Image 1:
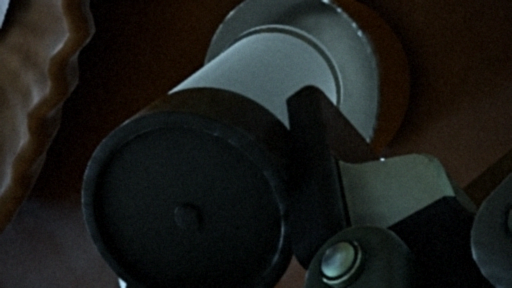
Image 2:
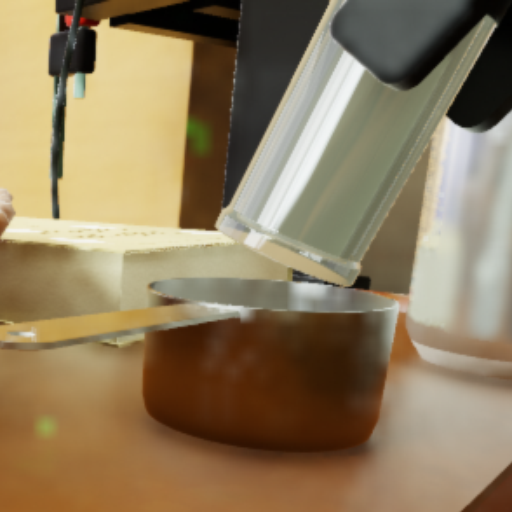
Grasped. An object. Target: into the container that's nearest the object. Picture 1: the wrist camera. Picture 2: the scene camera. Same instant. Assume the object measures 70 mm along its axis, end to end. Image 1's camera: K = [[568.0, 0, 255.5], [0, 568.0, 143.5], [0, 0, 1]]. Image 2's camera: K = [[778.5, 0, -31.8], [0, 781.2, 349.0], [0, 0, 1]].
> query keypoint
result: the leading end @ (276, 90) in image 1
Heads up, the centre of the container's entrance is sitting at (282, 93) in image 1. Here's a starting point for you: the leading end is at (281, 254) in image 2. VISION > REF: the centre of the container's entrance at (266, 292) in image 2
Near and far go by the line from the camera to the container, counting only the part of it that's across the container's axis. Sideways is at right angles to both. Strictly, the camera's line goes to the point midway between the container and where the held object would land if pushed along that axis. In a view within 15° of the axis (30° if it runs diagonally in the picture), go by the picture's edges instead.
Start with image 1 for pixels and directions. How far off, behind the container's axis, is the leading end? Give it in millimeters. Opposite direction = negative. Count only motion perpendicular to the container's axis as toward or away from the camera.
-3.4
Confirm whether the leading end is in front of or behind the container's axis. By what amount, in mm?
In front, 3.4 mm
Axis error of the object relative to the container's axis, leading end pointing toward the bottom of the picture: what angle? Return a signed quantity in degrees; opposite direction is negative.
-13
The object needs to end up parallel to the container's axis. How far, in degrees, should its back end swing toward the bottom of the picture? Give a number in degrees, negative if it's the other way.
-13
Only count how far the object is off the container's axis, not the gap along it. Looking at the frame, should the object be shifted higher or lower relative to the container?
Lower
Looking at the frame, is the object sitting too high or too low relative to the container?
Too high
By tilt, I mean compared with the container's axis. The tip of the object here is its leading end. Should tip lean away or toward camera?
toward
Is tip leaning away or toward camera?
away
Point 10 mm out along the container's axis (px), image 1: (263, 97)
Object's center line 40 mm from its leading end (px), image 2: (373, 82)
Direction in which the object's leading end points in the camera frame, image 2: [-0.34, 0.87, 0.36]
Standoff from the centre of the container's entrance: 8.7 mm
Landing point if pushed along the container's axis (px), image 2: (277, 291)
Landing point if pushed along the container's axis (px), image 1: (293, 87)
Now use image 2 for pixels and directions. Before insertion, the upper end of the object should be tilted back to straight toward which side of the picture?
Left
